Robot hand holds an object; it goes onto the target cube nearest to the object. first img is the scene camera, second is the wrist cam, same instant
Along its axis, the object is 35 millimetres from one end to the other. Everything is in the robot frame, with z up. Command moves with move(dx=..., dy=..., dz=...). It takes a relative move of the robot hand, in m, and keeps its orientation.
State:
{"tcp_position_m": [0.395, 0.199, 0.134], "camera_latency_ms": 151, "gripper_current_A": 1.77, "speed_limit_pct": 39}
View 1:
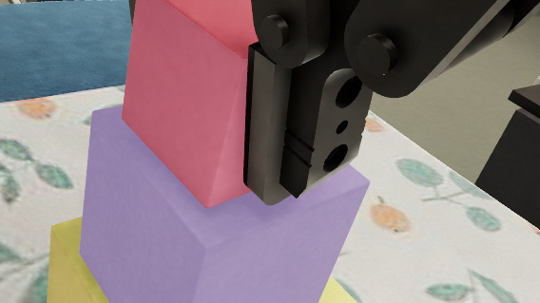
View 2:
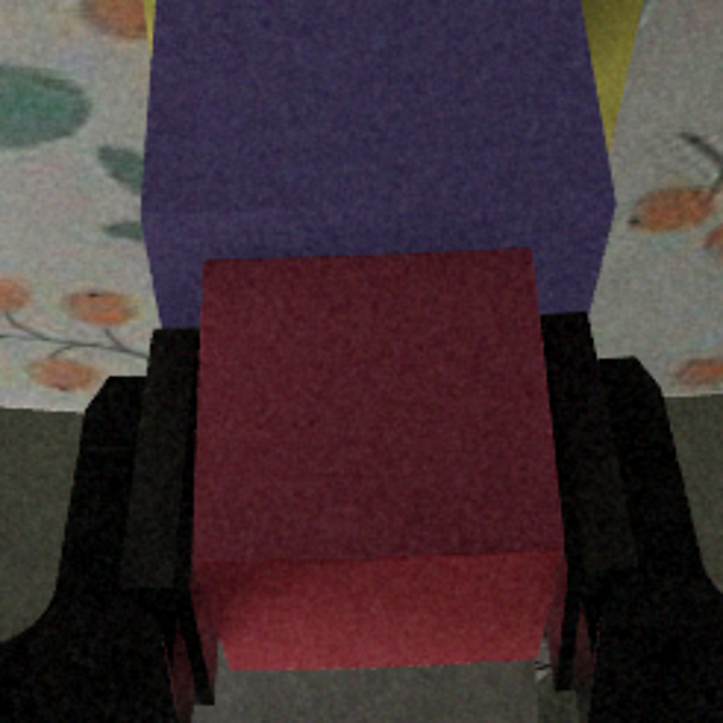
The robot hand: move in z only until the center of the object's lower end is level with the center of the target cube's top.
move(dx=0.000, dy=0.000, dz=-0.003)
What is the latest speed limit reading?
39%
